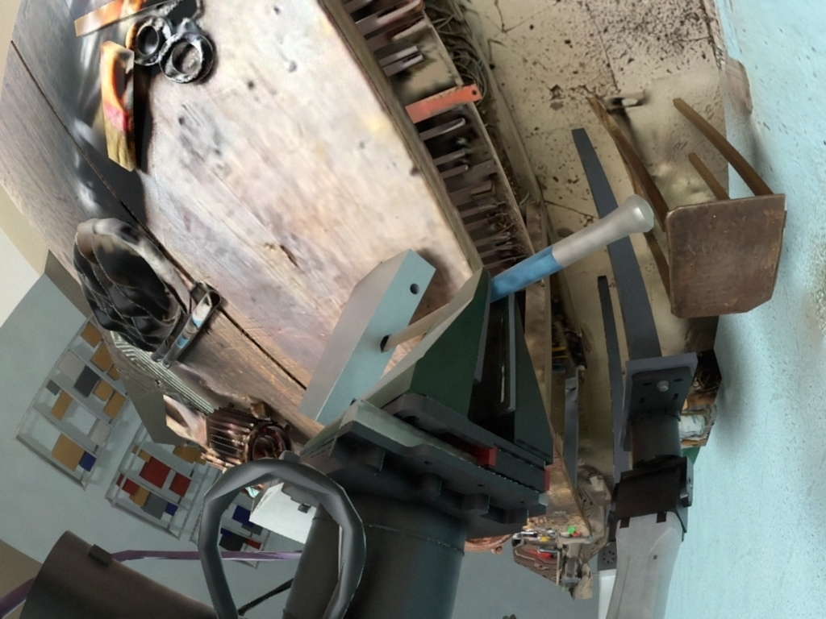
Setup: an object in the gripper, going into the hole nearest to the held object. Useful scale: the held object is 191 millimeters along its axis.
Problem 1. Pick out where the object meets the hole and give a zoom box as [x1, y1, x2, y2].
[350, 290, 450, 390]
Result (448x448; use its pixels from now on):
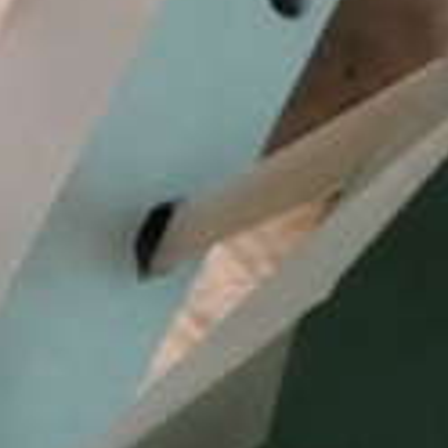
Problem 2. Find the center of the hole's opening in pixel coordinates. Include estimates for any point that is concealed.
(162,239)
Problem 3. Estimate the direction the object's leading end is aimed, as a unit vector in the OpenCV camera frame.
[-0.50, 0.30, 0.81]
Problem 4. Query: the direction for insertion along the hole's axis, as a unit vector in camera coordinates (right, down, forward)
[-0.52, 0.13, 0.84]
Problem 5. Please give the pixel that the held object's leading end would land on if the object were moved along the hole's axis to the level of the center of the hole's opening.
(152,244)
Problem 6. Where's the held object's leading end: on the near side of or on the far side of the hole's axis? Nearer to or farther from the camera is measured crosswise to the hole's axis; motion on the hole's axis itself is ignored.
Near side
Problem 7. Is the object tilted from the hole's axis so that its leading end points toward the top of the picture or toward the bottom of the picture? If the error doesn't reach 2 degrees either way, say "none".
Down
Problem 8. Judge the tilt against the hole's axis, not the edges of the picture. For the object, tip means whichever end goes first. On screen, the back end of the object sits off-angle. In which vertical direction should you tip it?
Down
